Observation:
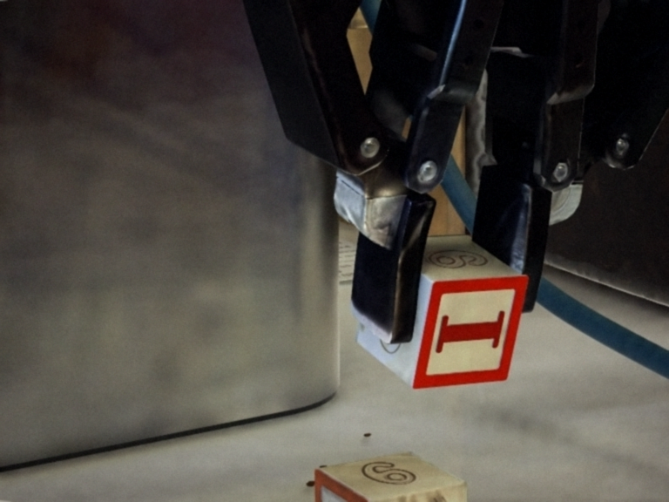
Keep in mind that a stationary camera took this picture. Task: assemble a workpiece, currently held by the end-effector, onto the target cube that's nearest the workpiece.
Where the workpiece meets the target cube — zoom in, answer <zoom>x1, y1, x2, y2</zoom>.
<zoom>210, 92, 620, 502</zoom>
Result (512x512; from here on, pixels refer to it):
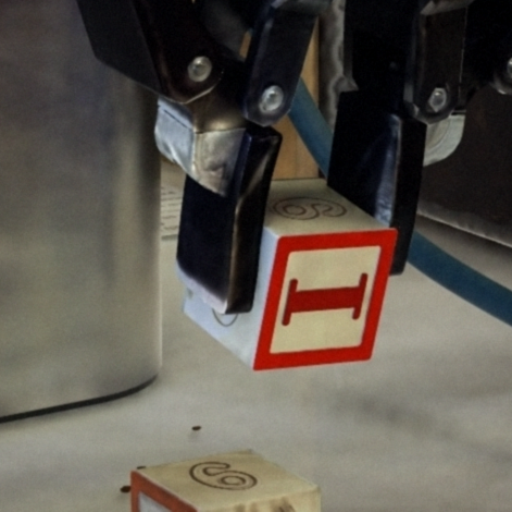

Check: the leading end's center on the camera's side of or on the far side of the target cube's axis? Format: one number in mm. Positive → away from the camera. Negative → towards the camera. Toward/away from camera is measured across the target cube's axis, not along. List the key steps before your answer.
Leading end at (274, 336), target cube at (224, 478)
Gap along the axis ≈ 33.0 mm
Pushed straight on, it lands at (274, 485)
Its miss has a component of 7.0 px towards the camera
Scale that way ≈ 1.55 px/mm
Offset = 7.0 / 1.55 = 4.5 mm
So: -4.5

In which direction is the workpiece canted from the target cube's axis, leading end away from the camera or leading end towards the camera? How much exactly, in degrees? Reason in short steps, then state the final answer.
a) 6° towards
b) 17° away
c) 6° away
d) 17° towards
If it were straight, the workpiece would be seen about 74° from end-on
It's seen about 68° from end-on
Its tail end leans 74 - 68 = 6° towards the camera, so its leading end points away from the camera
So: c

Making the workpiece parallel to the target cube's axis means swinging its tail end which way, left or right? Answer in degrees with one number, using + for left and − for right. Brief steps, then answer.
Leading end at (274, 336)
20 mm back along its center line: (290, 247)
If it were straight, that would be at (275, 243)
The difference has a component of 15.3 px right
At about 4.8 px/mm, that's 15.3 / 4.8 = 3.2 mm
Its tail end leans asin(3.2 / 20) = 9° that way, so its leading end points left
So: +9

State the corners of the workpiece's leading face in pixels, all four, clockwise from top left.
(178, 311), (295, 302), (372, 361), (252, 371)

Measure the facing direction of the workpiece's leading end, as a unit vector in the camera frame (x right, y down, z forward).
[-0.15, 0.93, 0.33]

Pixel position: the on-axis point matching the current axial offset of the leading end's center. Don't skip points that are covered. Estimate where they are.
(224, 329)
